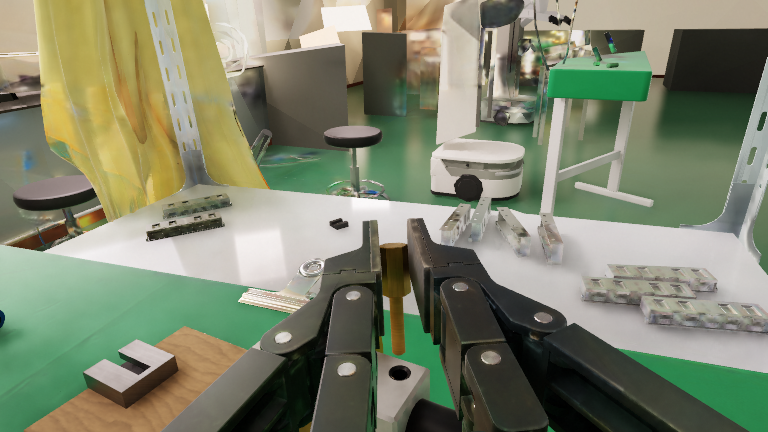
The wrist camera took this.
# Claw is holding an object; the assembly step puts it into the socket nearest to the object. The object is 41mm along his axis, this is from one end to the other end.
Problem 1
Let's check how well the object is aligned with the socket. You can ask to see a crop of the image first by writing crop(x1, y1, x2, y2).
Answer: crop(330, 270, 450, 390)
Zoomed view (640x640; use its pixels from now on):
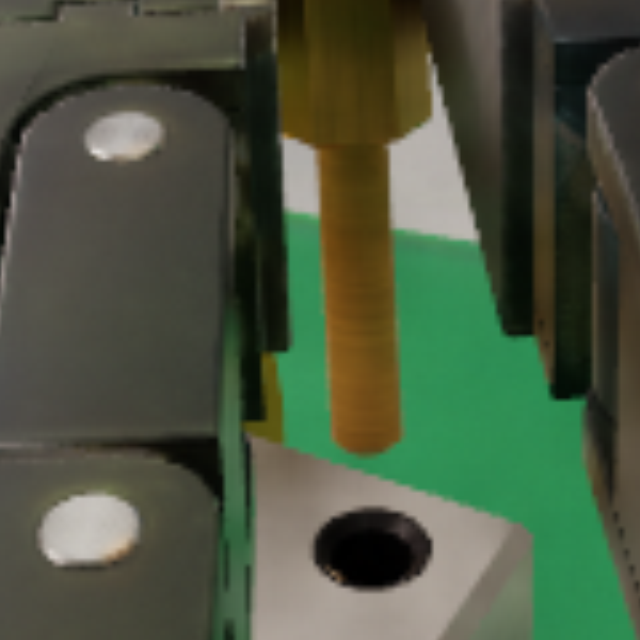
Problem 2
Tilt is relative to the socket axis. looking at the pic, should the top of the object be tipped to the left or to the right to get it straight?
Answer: right
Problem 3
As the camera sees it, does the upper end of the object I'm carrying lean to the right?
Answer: No
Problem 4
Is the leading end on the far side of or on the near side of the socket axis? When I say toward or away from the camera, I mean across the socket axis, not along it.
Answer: far side
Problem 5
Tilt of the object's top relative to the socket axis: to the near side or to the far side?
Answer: far side
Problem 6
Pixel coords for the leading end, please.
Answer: (367,446)
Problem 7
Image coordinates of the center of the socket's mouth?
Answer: (372,548)
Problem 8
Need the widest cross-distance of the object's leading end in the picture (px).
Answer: 72 px
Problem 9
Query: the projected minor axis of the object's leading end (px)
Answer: 30 px
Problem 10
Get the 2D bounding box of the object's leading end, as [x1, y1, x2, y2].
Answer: [331, 431, 403, 461]
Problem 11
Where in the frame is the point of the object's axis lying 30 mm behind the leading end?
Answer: (345,25)
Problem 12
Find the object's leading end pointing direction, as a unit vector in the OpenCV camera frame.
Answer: [0.05, 0.99, 0.12]
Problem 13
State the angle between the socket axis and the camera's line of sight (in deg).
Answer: 49.3 degrees
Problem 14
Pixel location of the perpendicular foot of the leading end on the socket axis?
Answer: (371,536)
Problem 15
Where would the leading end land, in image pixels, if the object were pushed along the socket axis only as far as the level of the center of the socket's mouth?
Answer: (368,457)
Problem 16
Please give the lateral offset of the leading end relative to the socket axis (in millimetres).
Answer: 9.2 mm
